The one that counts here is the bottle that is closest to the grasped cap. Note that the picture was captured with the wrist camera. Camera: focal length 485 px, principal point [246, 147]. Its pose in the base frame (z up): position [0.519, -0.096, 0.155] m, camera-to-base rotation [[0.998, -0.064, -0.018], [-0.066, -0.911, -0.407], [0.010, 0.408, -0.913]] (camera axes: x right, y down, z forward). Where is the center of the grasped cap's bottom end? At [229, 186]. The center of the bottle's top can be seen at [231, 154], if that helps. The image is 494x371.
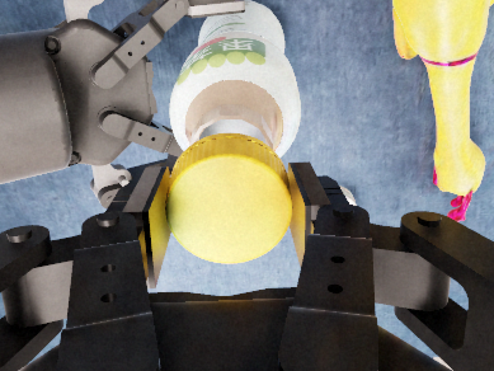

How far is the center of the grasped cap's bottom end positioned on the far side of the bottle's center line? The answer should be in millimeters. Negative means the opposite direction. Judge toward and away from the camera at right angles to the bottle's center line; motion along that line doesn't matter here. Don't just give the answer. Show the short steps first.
Leading end at [229, 186], bottle at [231, 154]
Gap along the axis ≈ 31.7 mm
Pushed straight on, it lands at [231, 147]
Its miss has a component of 7.1 px nearer to the camera
Scale that way ≈ 2.31 px/mm
Offset = 7.1 / 2.31 = 3.1 mm
Answer: -3.1

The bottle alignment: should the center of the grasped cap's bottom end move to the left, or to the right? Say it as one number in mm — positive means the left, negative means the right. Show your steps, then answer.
Leading end at [229, 186], bottle at [231, 154]
Gap along the axis ≈ 31.7 mm
Pushed straight on, it lands at [231, 147]
Its miss has a component of 0.6 px to the left
Scale that way ≈ 2.54 px/mm
Offset = 0.6 / 2.54 = 0.2 mm
Answer: -0.2

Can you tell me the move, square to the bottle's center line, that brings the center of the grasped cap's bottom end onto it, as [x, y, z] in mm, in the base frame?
[-0.1, -3.1, 0.0]

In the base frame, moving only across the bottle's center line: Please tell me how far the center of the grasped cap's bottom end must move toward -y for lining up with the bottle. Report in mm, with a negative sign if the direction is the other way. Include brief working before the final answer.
Move to the right ≈ 0.2 mm, along [0.99, -0.12, 0.00]
Move further from the camera ≈ 3.1 mm, along [-0.12, -0.99, 0.00]
y: 0.2 × -0.12 + 3.1 × -0.99 = -3.1 mm
Answer: 3.1

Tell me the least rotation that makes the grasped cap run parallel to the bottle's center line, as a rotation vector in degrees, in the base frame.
[0, -1, 0]

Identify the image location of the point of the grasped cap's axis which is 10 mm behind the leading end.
[229, 201]

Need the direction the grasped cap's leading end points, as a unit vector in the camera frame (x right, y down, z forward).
[-0.02, -0.40, 0.91]

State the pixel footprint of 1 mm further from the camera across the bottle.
2.3

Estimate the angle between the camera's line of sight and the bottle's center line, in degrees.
25

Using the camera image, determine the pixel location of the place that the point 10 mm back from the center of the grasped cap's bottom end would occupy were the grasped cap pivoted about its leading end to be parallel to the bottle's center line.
[228, 202]
